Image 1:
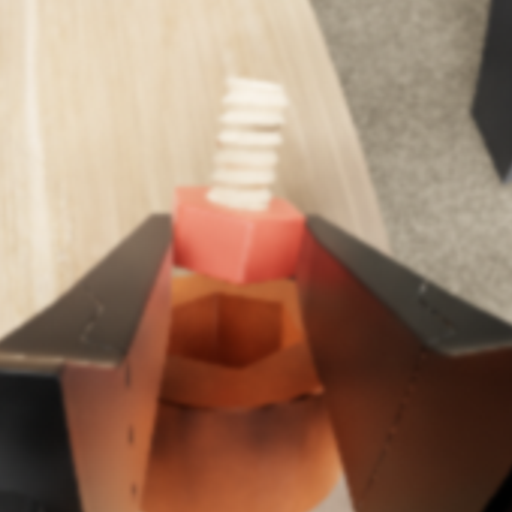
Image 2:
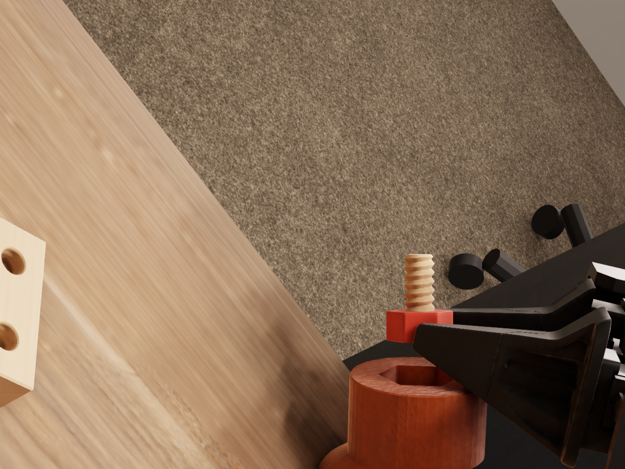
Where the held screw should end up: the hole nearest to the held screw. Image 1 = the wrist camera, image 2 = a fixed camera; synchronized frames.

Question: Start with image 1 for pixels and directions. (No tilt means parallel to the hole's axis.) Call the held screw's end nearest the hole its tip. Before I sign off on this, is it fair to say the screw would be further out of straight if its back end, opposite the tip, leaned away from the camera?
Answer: Yes
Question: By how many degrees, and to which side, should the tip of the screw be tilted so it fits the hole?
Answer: 10° to the right
